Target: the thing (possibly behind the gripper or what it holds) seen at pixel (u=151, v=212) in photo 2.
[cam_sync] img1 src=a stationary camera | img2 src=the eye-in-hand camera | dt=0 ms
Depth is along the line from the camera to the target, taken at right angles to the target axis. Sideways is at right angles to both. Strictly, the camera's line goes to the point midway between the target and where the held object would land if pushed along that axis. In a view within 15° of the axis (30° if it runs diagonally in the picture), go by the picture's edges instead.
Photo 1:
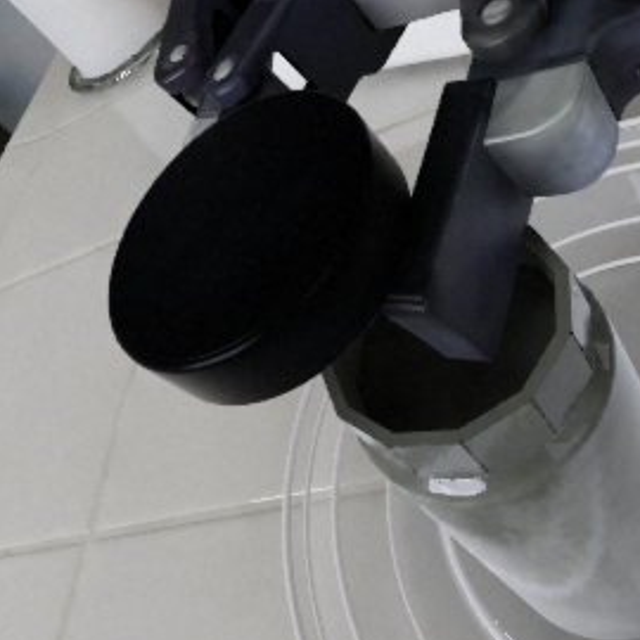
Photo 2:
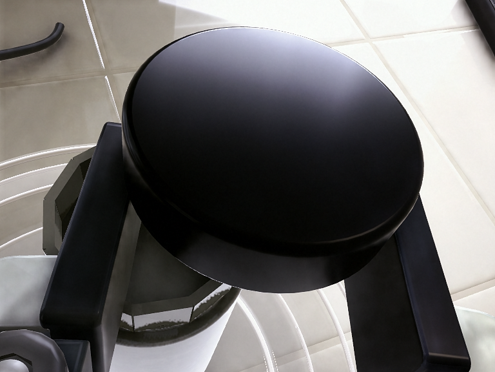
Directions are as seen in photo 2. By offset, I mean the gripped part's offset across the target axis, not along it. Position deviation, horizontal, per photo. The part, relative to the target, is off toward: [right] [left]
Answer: Right
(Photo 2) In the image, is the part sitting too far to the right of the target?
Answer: Yes
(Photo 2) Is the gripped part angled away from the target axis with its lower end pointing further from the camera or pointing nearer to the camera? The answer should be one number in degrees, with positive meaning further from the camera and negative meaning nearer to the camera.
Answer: -5
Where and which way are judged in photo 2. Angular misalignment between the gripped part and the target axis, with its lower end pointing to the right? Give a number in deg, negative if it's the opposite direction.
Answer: 0
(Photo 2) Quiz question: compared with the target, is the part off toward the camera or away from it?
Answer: Away from it
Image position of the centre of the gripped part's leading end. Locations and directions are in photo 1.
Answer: [275, 258]
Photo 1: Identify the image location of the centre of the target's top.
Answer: [435, 319]
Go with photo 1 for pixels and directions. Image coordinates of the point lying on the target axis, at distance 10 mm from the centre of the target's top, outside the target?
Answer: [405, 280]
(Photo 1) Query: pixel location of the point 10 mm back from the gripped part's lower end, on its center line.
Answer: [232, 222]
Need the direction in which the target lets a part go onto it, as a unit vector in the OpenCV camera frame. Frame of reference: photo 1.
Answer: [0.53, 0.61, 0.59]
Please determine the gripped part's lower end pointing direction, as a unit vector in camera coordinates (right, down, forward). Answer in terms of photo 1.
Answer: [0.57, 0.54, 0.62]
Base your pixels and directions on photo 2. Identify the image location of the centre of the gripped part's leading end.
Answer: [263, 167]
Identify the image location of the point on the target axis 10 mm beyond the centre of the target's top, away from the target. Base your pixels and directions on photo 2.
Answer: [151, 183]
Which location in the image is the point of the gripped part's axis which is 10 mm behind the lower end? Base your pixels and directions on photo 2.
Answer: [278, 125]
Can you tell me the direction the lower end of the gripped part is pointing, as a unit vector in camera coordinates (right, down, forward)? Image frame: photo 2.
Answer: [-0.19, 0.60, 0.77]
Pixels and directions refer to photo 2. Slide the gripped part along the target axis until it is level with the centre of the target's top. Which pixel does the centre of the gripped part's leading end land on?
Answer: [246, 216]
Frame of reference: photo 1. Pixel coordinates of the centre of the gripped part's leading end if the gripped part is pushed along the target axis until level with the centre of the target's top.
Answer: [332, 319]
